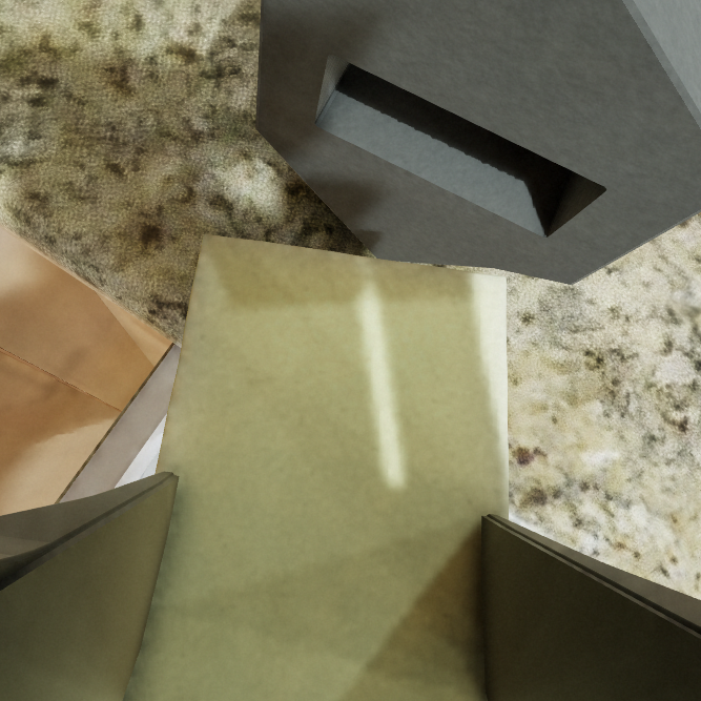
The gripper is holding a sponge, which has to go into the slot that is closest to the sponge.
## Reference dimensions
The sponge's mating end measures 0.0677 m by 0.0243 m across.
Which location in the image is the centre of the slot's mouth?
(446, 153)

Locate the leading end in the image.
(348, 275)

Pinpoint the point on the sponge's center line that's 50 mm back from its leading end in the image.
(326, 495)

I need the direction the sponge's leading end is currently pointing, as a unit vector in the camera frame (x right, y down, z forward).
[0.12, -0.93, 0.36]

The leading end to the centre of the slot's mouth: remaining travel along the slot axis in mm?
41.4 mm

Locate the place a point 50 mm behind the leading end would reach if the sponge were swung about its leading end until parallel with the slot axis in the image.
(251, 472)

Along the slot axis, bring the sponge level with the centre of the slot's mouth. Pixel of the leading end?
(414, 142)

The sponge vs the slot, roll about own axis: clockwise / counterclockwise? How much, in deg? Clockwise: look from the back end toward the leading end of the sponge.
Counterclockwise, 3 deg

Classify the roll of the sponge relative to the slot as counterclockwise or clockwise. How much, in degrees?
Counterclockwise, 3 deg

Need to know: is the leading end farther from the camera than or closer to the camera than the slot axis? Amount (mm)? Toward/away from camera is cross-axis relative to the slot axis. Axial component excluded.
Farther, 1.2 mm

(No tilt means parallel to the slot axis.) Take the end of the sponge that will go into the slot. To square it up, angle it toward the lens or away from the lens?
Toward the lens

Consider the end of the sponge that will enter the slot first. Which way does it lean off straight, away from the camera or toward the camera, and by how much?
Away from the camera, 3°

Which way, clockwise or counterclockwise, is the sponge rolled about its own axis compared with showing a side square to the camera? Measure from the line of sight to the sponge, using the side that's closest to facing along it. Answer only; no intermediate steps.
Clockwise

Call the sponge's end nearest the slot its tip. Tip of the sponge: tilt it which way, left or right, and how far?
19° to the right

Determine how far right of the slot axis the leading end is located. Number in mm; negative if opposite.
-8.7

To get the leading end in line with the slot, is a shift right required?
Yes
